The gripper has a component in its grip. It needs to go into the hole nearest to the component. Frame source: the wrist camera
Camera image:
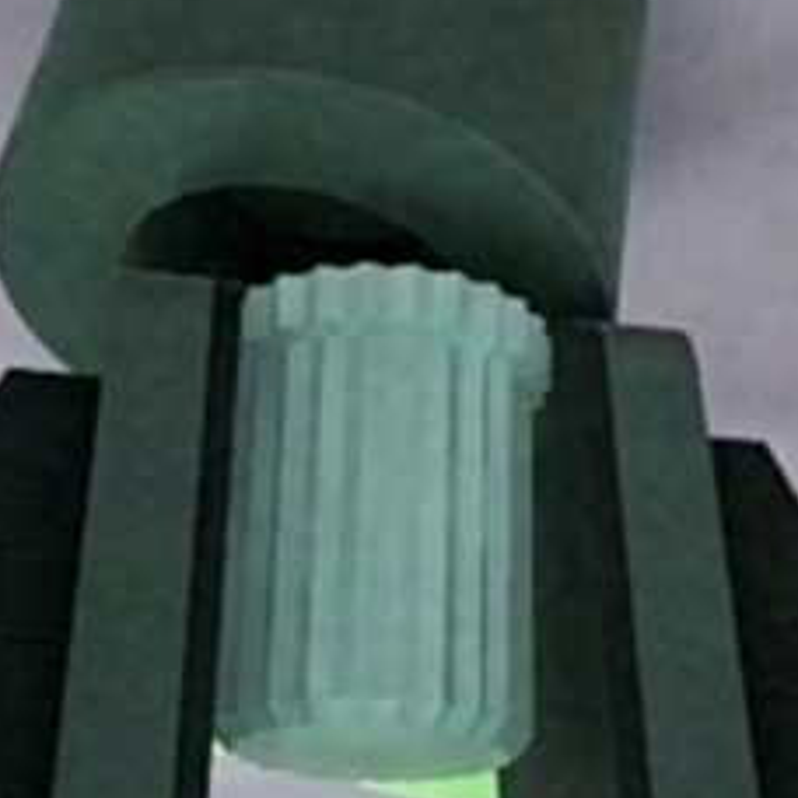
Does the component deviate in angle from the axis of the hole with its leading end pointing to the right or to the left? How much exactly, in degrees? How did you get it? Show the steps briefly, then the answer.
Leading end at (383, 340)
20 mm back along its center line: (371, 691)
If it were straight, that would be at (318, 661)
The difference has a component of 61.0 px to the right
At about 19.72 px/mm, that's 61.0 / 19.72 = 3.1 mm
Its back end leans asin(3.1 / 20) = 9° that way, so its leading end points to the left
Answer: 9° left

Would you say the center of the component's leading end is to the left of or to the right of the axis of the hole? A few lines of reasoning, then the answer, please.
Leading end at (383, 340), hole at (295, 304)
Gap along the axis ≈ 5.5 mm
Pushed straight in, it lands at (398, 264)
Its miss has a component of 92.4 px to the right
Scale that way ≈ 16.88 px/mm
Offset = 92.4 / 16.88 = 5.5 mm
Answer: right

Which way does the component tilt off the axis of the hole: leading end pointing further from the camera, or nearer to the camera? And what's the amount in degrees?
10° nearer

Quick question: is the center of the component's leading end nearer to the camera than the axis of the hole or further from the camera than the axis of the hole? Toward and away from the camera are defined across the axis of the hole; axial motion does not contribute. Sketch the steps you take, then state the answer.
Leading end at (383, 340), hole at (295, 304)
Gap along the axis ≈ 5.5 mm
Pushed straight in, it lands at (398, 264)
Its miss has a component of 61.4 px nearer to the camera
Scale that way ≈ 10.19 px/mm
Offset = 61.4 / 10.19 = 6.0 mm
Answer: nearer
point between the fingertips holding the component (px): (378, 492)
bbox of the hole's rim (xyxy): [119, 183, 472, 406]
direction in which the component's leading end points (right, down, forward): [0.03, -0.92, 0.40]
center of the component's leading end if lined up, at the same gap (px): (277, 377)
